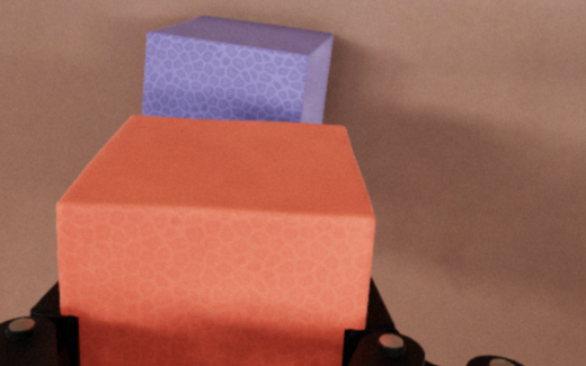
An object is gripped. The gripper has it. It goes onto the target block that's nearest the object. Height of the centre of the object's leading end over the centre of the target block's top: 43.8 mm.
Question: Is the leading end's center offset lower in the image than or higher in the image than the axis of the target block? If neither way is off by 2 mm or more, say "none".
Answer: lower
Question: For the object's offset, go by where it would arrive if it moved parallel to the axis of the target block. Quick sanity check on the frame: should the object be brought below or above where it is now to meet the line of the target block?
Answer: Above
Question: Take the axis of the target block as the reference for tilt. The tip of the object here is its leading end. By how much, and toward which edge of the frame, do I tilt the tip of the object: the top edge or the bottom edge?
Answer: 1.7° toward the bottom edge
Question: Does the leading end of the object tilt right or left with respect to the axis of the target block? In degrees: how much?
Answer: 11.8° left
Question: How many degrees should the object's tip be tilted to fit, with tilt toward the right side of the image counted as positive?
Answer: 11.8°
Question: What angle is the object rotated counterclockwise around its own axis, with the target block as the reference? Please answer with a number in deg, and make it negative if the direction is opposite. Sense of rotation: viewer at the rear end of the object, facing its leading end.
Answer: 3.6
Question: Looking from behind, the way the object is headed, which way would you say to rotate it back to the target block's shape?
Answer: Clockwise.
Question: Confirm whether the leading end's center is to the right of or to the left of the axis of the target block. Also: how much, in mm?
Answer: 19.2 mm right
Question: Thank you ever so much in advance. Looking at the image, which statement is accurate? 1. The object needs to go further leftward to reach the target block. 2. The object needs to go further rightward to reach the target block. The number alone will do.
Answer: 1
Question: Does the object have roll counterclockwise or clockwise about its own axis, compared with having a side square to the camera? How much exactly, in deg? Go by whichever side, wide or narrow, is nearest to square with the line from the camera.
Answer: 7.8° counterclockwise
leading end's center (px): (234, 218)
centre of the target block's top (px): (217, 124)
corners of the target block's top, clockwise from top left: (144, 30), (309, 55), (288, 218), (134, 187)
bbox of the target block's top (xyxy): [134, 30, 309, 218]
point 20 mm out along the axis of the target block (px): (198, 140)
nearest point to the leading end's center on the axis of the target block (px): (170, 163)
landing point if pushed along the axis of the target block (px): (269, 169)
